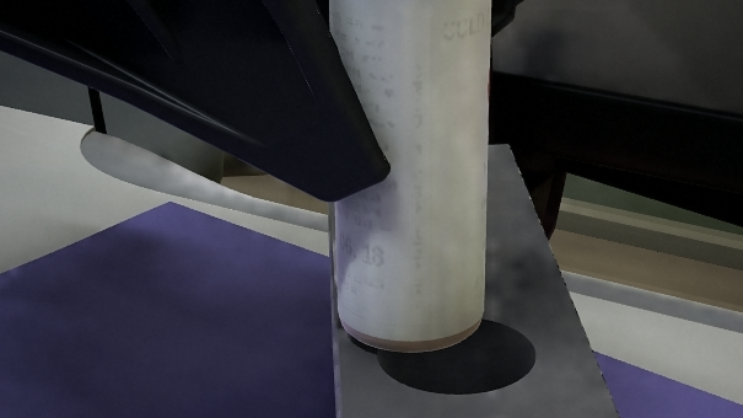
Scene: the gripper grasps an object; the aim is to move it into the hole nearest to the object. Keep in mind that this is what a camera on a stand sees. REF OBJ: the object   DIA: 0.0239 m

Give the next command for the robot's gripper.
Shift the object 7 mm to the right and 9 mm nearer to the camera. Then push it straight in.

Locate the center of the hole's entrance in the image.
(456, 353)

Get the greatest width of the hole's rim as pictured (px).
159 px

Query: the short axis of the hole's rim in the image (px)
78 px

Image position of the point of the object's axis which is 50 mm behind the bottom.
(410, 22)

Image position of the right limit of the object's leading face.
(482, 322)

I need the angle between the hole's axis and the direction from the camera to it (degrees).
60.8°

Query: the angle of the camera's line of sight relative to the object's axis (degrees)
62.1°

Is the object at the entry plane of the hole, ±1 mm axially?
Yes

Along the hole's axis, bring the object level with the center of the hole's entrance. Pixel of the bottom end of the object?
(411, 325)

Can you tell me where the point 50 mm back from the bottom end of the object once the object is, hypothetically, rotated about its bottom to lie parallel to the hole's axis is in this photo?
(408, 22)
